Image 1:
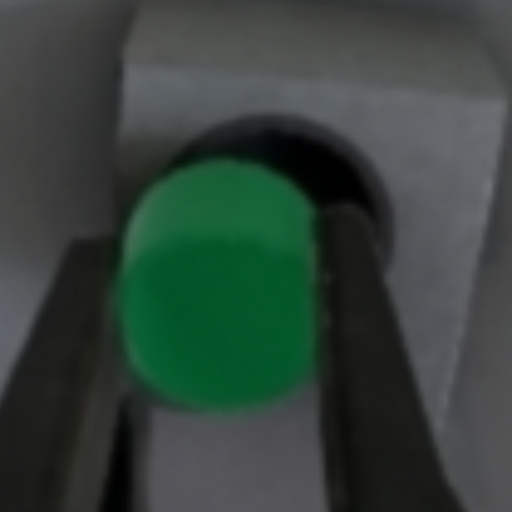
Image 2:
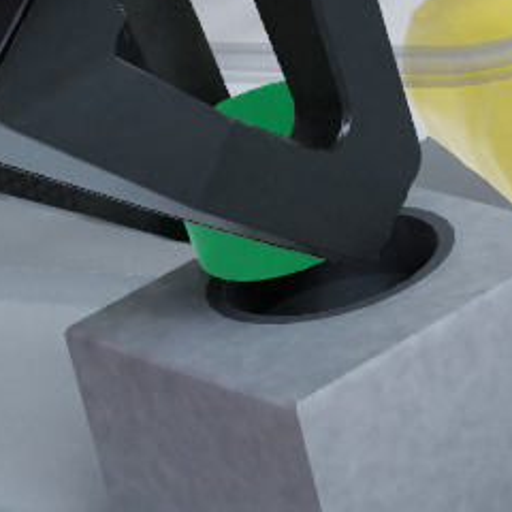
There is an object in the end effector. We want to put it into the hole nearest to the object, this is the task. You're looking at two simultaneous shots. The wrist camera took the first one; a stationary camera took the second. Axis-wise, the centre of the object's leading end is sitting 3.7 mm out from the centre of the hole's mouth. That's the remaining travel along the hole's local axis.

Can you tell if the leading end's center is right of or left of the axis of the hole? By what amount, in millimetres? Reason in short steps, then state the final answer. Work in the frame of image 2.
Leading end at (293, 225), hole at (330, 263)
Gap along the axis ≈ 3.7 mm
Pushed straight in, it lands at (301, 256)
Its miss has a component of 26.5 px left
Scale that way ≈ 9.47 px/mm
Offset = 26.5 / 9.47 = 2.8 mm
Answer: Left, 2.8 mm
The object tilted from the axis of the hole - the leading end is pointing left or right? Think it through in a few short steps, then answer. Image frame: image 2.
Leading end at (293, 225)
10 mm back along its center line: (265, 145)
If it were straight, that would be at (272, 140)
The difference has a component of 8.7 px left
At about 9.55 px/mm, that's 8.7 / 9.55 = 0.9 mm
Its rear end leans asin(0.9 / 10) = 5° that way, so its leading end points right
Answer: Right
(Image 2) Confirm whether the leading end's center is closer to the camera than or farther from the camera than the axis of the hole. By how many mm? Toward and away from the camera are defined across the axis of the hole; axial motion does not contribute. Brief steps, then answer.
Image 2: leading end at (293, 225), hole at (330, 263)
Image 1: leading end at (226, 252), hole at (270, 238)
Let g be the gap along the axis, d the offset away from image 2's camera, and s the offset to the right in image 2
s ≈ -2.8 mm
In image 2 it looks 4.8 mm out along the axis: 0.92 g + 0.4 d = 4.8
In image 1 it looks 1.6 mm out along the axis: 0.46 g - 0.57 d - 0.68 s = 1.6
Solving: g = 3.7 mm, d = 3.5 mm
Answer: Farther, 3.5 mm
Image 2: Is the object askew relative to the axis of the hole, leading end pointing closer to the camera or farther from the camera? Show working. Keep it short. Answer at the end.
Leading end at (293, 225)
10 mm back along its center line: (265, 145)
If it were straight, that would be at (272, 140)
The difference has a component of 2.4 px closer to the camera
At about 3.48 px/mm, that's 2.4 / 3.48 = 0.7 mm
Its rear end leans asin(0.7 / 10) = 4° that way, so its leading end points farther from the camera
Answer: Farther
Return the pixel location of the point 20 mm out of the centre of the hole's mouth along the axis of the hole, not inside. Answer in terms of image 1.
(269, 340)
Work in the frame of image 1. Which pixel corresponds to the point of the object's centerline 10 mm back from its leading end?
(221, 312)
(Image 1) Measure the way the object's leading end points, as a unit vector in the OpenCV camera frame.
[0.09, -0.59, 0.81]
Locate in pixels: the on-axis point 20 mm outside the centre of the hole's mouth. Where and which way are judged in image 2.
(288, 90)
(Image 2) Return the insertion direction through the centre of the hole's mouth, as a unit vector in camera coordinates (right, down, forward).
[0.21, 0.92, 0.34]
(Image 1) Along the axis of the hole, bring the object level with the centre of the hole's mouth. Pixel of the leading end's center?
(227, 236)
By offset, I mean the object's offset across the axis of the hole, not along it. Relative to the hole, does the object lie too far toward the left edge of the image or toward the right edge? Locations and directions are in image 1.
It lies too far toward the left edge.
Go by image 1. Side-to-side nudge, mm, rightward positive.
4.5 mm
